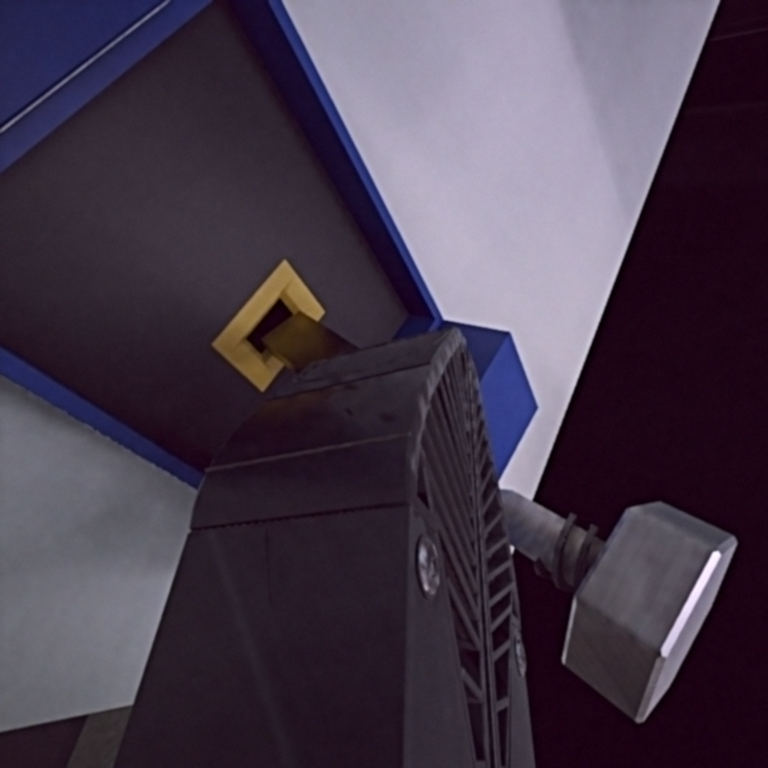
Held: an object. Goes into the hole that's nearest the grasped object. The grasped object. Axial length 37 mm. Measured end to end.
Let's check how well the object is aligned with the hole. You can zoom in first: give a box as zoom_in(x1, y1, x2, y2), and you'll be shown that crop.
zoom_in(210, 250, 350, 390)
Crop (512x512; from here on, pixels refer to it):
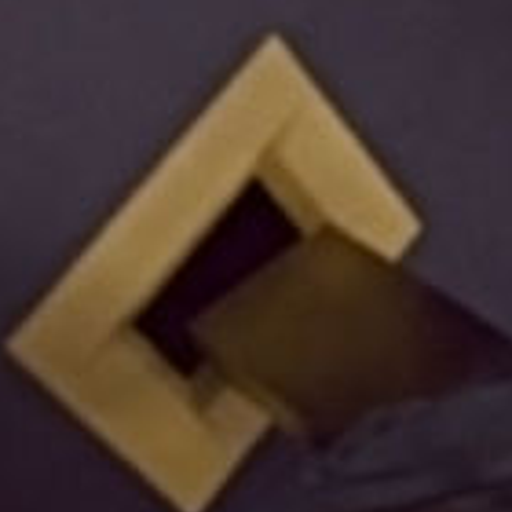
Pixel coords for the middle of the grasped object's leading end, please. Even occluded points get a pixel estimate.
(272, 298)
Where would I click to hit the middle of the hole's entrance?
(234, 281)
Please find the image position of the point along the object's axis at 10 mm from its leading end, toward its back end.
(352, 353)
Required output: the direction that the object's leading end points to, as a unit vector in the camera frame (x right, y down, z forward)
[-0.62, -0.40, 0.68]
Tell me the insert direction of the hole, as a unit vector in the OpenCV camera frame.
[-0.73, -0.24, 0.64]
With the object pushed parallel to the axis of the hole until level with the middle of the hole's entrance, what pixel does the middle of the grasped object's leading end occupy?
(259, 294)
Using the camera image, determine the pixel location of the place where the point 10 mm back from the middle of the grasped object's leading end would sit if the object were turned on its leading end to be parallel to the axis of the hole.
(371, 326)
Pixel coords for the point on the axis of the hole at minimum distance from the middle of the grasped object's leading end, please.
(247, 285)
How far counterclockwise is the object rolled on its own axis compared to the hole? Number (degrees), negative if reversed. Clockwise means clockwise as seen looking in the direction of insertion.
-9
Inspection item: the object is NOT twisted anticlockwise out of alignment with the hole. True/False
True
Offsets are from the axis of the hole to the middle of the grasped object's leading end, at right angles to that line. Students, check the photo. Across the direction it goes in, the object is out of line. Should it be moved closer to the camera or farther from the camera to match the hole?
Closer
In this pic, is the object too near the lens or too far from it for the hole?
Too far
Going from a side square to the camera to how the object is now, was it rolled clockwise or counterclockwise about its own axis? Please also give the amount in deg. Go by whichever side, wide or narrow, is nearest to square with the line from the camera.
clockwise, 21°
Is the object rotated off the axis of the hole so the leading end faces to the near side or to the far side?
far side
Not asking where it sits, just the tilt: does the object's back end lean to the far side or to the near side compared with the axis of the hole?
near side
